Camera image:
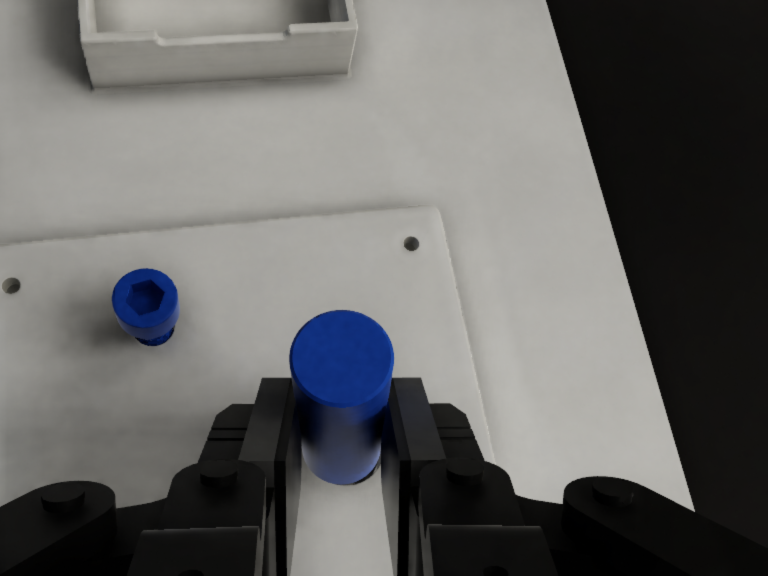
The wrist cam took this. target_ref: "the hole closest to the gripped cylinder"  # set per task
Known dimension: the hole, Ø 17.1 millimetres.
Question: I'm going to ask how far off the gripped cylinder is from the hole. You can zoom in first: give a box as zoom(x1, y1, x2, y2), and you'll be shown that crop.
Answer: zoom(240, 330, 450, 540)
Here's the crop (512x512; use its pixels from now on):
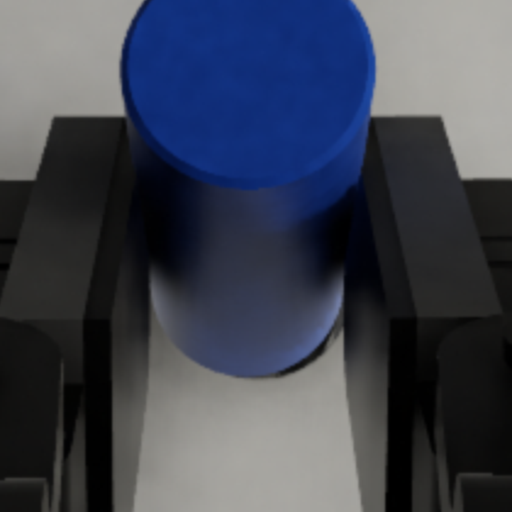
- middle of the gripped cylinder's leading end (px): (247, 282)
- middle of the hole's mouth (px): (256, 280)
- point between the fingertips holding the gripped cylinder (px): (246, 277)
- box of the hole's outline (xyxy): [160, 185, 351, 378]
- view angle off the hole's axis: 13°
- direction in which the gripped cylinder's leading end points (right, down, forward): [-0.04, 0.44, 0.90]
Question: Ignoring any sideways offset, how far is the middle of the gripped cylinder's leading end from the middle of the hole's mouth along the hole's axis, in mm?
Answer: Hard to tell when looking along the axis: roughly 0 to 14 mm. A side view would settle it.
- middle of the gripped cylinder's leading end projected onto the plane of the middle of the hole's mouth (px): (233, 304)
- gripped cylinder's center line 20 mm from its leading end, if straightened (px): (278, 232)
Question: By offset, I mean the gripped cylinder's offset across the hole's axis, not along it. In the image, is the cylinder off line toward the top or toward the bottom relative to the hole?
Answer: Toward the bottom
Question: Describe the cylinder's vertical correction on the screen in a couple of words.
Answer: Move it up
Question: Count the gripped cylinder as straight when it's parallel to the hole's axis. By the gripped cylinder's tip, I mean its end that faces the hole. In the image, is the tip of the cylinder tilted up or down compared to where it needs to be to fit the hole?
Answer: down
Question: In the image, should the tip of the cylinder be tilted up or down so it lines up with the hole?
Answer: up
